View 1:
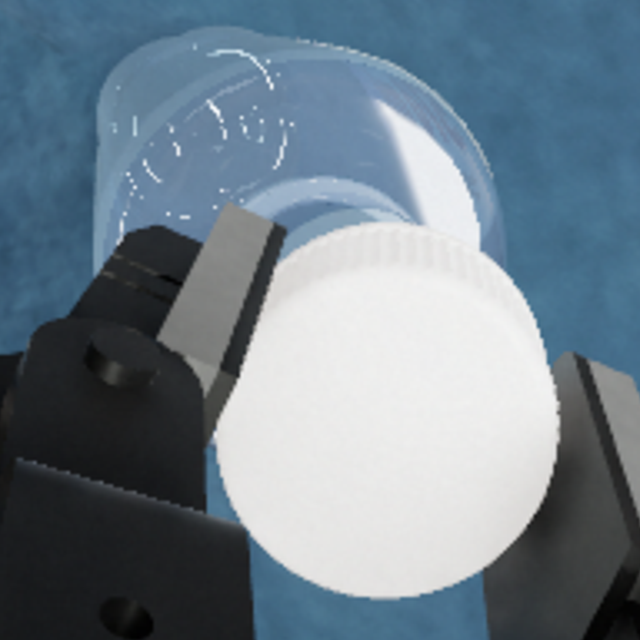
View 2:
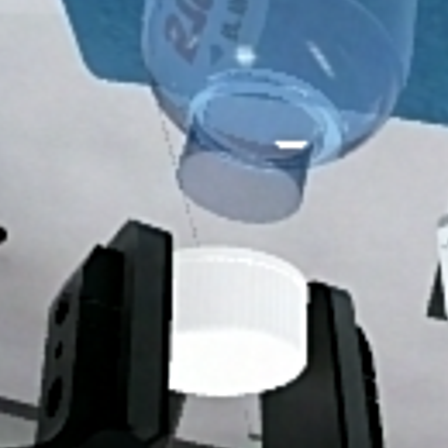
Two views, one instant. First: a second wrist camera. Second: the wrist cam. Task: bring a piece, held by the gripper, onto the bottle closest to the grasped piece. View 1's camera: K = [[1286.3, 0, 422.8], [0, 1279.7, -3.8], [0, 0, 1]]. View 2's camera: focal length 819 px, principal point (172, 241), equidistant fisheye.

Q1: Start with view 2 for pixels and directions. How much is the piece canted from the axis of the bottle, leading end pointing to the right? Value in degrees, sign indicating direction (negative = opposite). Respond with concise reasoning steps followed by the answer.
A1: Leading end at (218, 289)
10 mm back along its center line: (217, 340)
If it were straight, that would be at (204, 339)
The difference has a component of 12.3 px to the right
At about 5.72 px/mm, that's 12.3 / 5.72 = 2.2 mm
Its tail end leans asin(2.2 / 10) = 13° that way, so its leading end points to the left
Answer: -13
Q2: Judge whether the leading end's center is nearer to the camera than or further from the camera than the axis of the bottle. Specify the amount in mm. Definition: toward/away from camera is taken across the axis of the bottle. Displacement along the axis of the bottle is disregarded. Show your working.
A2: View 2: leading end at (218, 289), bottle at (262, 133)
View 1: leading end at (386, 378), bottle at (320, 301)
Let g be the gap along the axis, d the offset away from view 2's camera, and s the offset to the right in view 2
s ≈ -0.5 mm
In view 2 it looks 29.0 mm out along the axis: 0.81 g + 0.58 d = 29.0
In view 1 it looks 10.1 mm out along the axis: 0.28 g - 0.78 d - 0.56 s = 10.1
Solving: g = 35.7 mm, d = 0.2 mm
Answer: 0.2 mm further
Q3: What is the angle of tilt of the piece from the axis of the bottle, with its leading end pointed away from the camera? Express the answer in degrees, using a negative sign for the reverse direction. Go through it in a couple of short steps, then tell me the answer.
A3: Leading end at (218, 289)
10 mm back along its center line: (217, 340)
If it were straight, that would be at (204, 339)
The difference has a component of 1.0 px nearer to the camera
At about 2.03 px/mm, that's 1.0 / 2.03 = 0.5 mm
Its tail end leans asin(0.5 / 10) = 3° that way, so its leading end points further from the camera
Answer: 3
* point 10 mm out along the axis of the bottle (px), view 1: (335, 320)
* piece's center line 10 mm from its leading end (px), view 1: (387, 415)
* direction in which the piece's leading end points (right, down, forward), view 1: [-0.04, -0.05, 1.00]
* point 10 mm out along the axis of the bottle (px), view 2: (252, 174)
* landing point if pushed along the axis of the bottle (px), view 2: (260, 134)
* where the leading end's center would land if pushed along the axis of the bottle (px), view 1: (324, 298)
